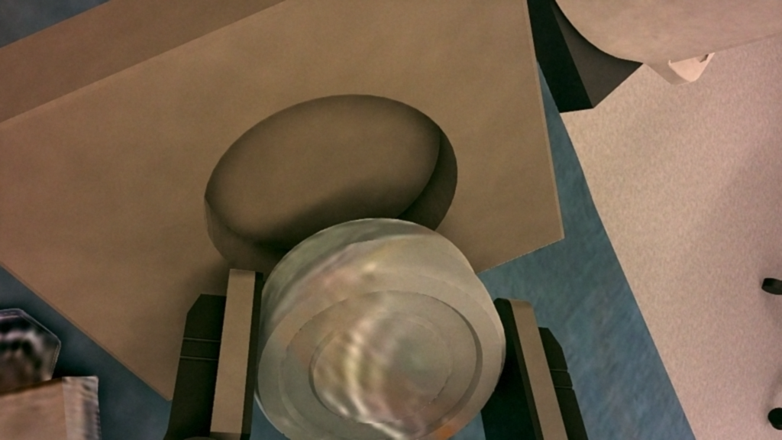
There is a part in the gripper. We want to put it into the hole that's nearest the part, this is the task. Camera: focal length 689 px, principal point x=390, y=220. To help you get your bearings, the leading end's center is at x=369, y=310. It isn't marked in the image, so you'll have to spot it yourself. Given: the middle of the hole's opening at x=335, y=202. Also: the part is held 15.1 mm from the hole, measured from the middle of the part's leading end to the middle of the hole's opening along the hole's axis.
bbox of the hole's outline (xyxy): [203, 94, 457, 287]
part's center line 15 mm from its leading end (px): x=378, y=352
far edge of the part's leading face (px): x=391, y=387
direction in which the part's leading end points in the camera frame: [-0.14, -0.49, 0.86]
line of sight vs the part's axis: 37°
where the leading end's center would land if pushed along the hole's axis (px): x=355, y=262
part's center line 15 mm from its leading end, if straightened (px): x=386, y=363
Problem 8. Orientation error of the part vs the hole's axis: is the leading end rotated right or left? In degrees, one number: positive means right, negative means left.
4
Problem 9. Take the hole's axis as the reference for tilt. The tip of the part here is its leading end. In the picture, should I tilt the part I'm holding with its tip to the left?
Yes
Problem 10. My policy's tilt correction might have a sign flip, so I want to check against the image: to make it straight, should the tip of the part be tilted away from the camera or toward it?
The tip should be tilted toward the camera.
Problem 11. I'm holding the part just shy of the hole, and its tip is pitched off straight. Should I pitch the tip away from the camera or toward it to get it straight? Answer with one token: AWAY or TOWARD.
TOWARD
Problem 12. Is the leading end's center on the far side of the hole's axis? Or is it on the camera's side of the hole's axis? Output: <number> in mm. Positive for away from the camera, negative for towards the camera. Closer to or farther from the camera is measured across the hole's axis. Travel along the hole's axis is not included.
21.8
